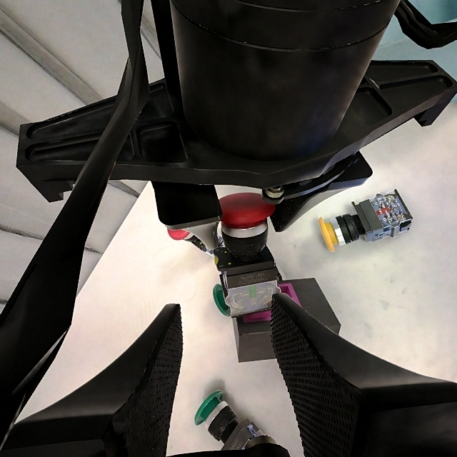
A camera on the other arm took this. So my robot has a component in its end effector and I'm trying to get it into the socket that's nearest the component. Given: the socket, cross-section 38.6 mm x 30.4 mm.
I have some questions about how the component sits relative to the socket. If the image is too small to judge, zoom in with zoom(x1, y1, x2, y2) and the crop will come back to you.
zoom(80, 140, 320, 380)
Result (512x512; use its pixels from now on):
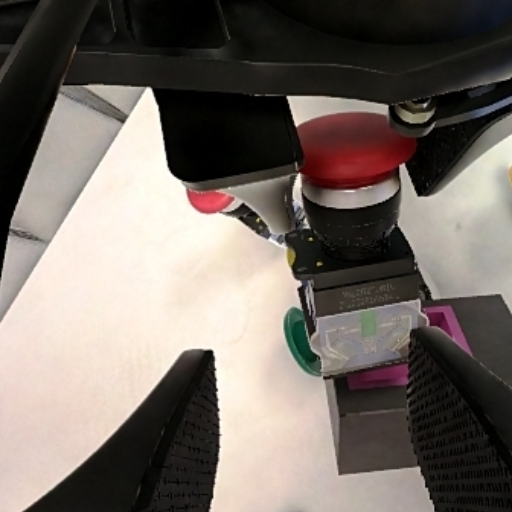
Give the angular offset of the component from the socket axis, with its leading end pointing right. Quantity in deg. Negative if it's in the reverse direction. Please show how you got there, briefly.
Leading end at (361, 340)
50 mm back along its center line: (353, 212)
If it were straight, that would be at (366, 218)
The difference has a component of 13.5 px left
At about 3.36 px/mm, that's 13.5 / 3.36 = 4.0 mm
Its rear end leans asin(4.0 / 50) = 5° that way, so its leading end points right
=> 5
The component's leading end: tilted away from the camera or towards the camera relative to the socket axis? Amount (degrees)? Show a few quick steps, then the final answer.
Leading end at (361, 340)
50 mm back along its center line: (353, 212)
If it were straight, that would be at (366, 218)
The difference has a component of 5.6 px away from the camera
At about 1.87 px/mm, that's 5.6 / 1.87 = 3.0 mm
Its rear end leans asin(3.0 / 50) = 3° that way, so its leading end points towards the camera
=> towards, 3°
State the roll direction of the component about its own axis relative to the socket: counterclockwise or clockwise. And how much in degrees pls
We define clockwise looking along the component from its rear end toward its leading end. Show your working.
Across its leading end, its midline runs from (314, 349) to (408, 331)
Matched to the socket, that would run from (313, 347) to (409, 334)
So it's rolled about 4° counterclockwise
=> counterclockwise, 4°
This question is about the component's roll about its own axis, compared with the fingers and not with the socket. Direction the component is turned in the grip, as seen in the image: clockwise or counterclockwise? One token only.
clockwise
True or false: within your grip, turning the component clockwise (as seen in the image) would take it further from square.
True
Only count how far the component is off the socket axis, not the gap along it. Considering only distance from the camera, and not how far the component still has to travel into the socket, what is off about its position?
It is too close to the camera
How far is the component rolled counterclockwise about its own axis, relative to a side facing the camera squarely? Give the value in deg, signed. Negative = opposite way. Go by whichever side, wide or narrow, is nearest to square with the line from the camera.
12
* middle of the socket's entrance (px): (404, 344)
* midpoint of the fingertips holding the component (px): (348, 177)
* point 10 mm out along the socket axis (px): (405, 324)
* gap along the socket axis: 15.0 mm
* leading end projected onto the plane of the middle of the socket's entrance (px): (360, 371)
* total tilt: 6°
